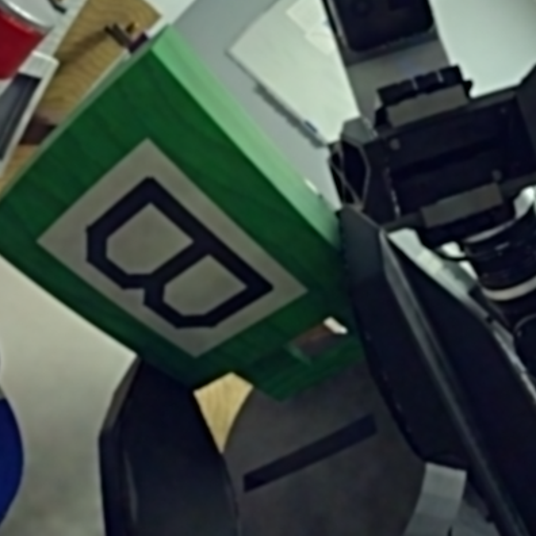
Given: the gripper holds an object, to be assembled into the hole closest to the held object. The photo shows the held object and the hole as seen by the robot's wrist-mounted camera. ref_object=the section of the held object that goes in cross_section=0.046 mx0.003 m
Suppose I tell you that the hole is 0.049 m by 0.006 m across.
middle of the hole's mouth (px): (302, 457)
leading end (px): (349, 362)
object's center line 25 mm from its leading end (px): (288, 314)
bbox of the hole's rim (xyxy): [242, 411, 377, 493]
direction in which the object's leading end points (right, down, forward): [0.51, 0.63, 0.59]
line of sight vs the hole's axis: 47°
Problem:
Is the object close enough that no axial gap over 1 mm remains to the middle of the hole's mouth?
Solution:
no
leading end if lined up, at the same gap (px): (287, 452)
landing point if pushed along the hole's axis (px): (363, 370)
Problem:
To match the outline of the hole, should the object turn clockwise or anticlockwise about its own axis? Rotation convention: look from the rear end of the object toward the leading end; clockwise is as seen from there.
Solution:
clockwise
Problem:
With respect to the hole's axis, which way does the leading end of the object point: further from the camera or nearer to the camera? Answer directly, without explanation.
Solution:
further
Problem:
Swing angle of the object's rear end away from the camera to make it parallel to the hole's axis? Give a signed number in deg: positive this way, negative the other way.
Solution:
5
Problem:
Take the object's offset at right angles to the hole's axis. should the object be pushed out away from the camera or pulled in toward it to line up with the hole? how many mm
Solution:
pushed out away from the camera, 7.5 mm
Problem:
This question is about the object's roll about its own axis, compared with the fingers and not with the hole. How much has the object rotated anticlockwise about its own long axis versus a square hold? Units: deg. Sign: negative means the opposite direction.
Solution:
-2
